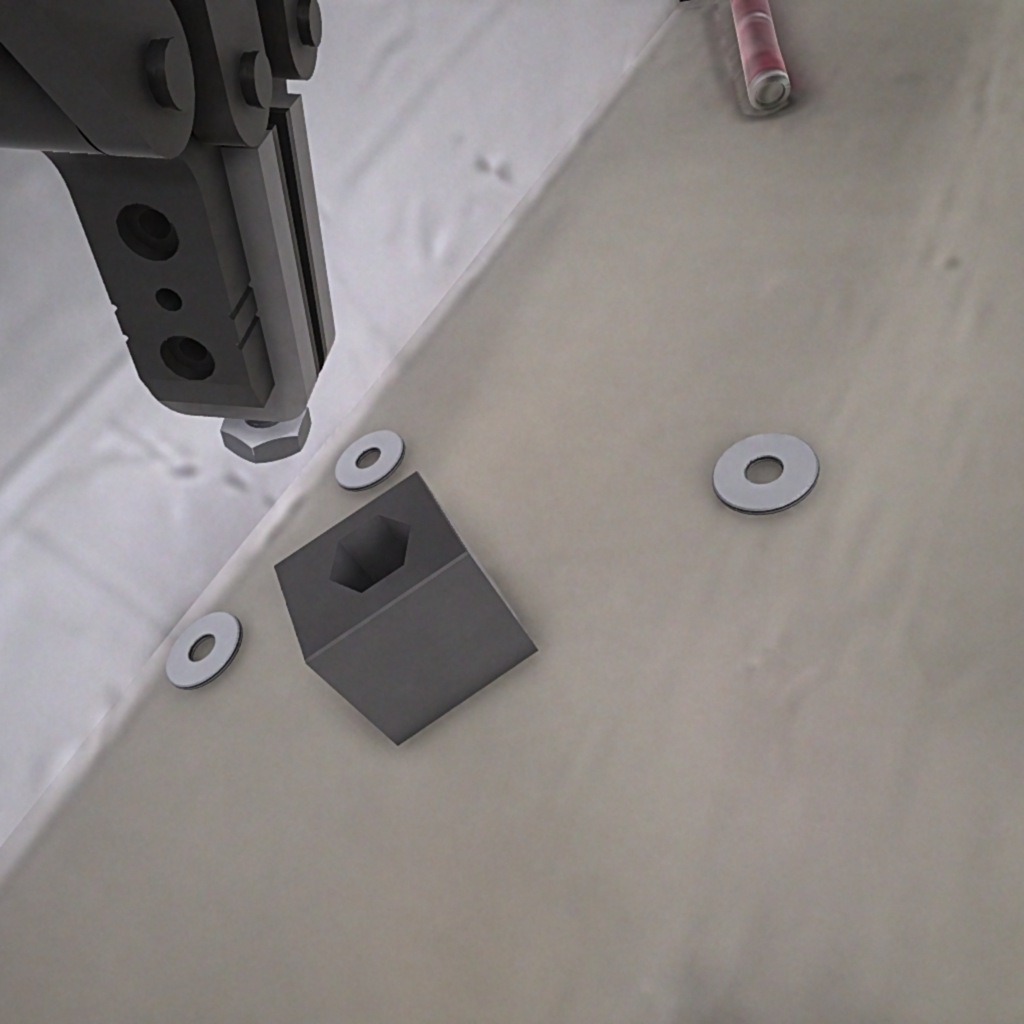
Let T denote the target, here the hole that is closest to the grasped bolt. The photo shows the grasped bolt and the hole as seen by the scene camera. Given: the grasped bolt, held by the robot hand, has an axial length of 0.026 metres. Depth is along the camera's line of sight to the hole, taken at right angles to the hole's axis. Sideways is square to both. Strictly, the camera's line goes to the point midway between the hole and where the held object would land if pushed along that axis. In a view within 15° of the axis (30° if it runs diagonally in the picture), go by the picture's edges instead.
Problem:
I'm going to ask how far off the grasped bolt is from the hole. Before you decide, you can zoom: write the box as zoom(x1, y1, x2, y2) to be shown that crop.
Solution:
zoom(190, 360, 510, 680)
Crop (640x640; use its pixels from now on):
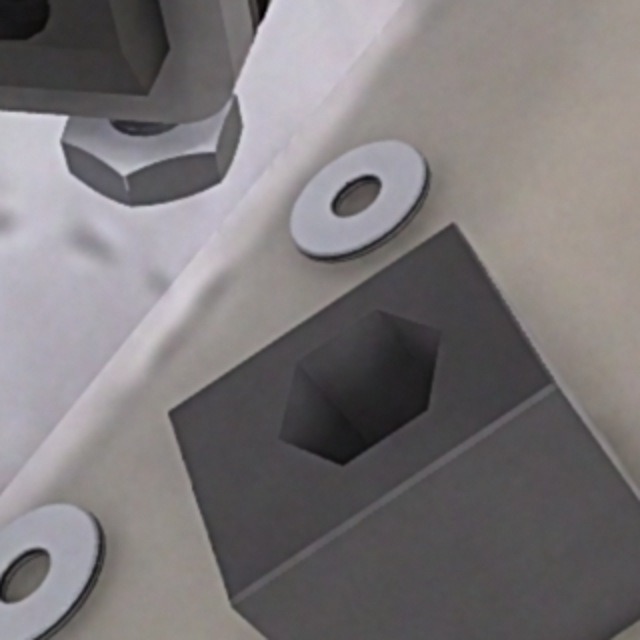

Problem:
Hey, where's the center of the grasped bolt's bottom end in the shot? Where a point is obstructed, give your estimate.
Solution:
(159, 155)

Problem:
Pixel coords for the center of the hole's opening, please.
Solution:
(360, 384)

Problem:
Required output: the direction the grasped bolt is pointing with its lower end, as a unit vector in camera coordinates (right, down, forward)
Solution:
[-0.02, 0.71, 0.71]

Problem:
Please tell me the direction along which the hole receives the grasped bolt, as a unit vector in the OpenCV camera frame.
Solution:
[0.38, 0.62, 0.68]

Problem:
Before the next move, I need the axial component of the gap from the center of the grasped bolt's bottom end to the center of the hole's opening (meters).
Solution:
0.0287 m

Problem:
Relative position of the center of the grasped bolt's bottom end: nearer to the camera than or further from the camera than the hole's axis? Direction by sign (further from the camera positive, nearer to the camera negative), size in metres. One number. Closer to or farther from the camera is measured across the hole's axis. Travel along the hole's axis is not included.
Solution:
0.0020

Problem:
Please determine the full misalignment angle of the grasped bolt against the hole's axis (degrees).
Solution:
24 degrees
